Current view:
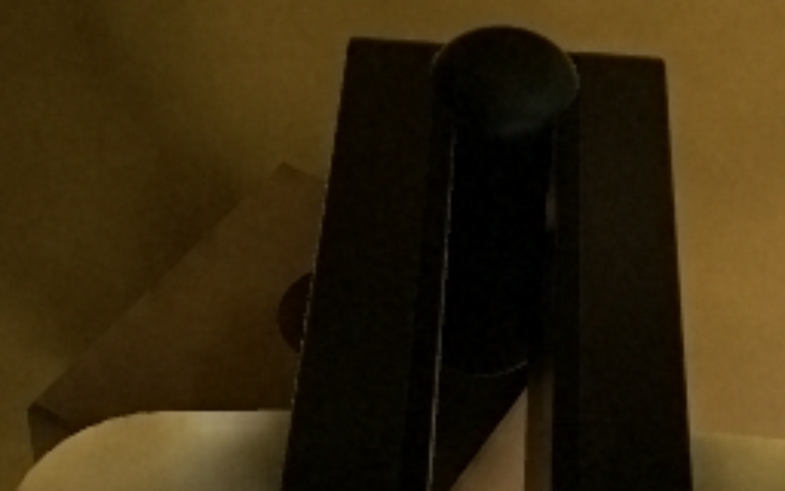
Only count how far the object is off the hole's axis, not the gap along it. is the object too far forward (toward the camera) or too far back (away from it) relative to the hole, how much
too far forward, 2.6 mm

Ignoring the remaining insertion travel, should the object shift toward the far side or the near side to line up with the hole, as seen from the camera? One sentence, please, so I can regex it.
It should shift toward the far side.

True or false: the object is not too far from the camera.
True

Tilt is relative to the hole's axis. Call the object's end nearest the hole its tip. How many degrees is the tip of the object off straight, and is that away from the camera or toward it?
3°, away from the camera

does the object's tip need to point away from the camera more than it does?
no

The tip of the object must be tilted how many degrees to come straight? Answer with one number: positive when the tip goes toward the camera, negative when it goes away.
+3°

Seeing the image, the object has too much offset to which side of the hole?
The right

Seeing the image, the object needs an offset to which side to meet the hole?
The left

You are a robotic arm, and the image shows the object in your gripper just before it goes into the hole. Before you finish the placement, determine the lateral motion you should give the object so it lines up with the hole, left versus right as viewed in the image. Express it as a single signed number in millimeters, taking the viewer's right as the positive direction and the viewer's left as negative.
-8.7 mm
